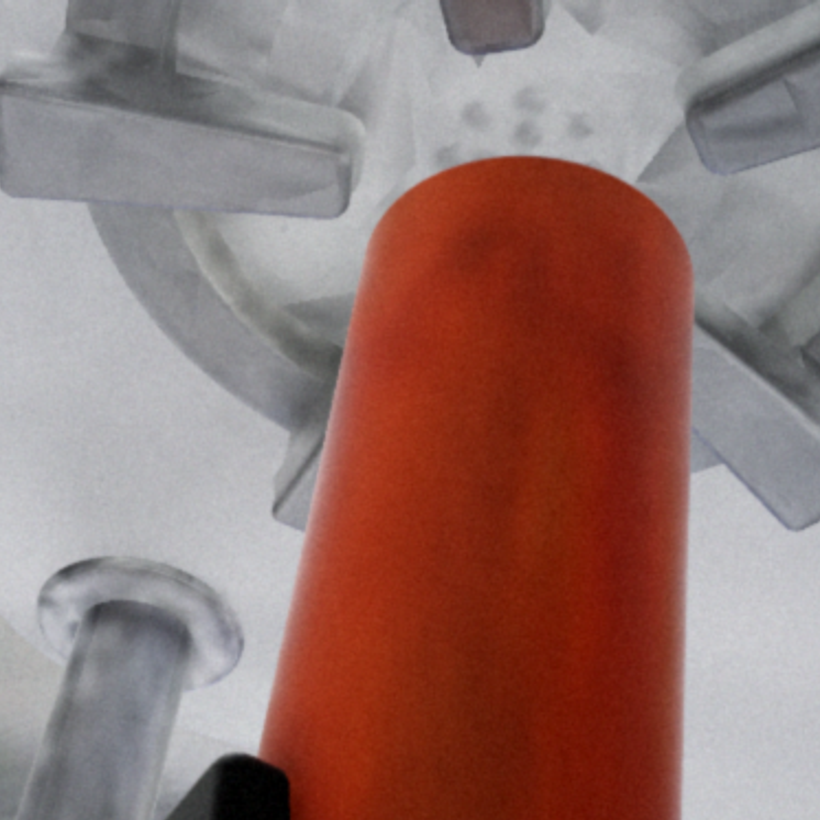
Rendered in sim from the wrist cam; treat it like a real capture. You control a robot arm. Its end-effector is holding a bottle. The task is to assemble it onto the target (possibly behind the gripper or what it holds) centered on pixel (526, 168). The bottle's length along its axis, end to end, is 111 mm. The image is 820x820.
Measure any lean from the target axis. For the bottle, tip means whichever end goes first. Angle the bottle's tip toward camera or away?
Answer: away
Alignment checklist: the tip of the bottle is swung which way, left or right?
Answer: right
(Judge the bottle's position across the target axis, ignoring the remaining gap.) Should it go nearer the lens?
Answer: No
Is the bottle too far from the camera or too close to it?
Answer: Too close to the camera, by 10 mm.
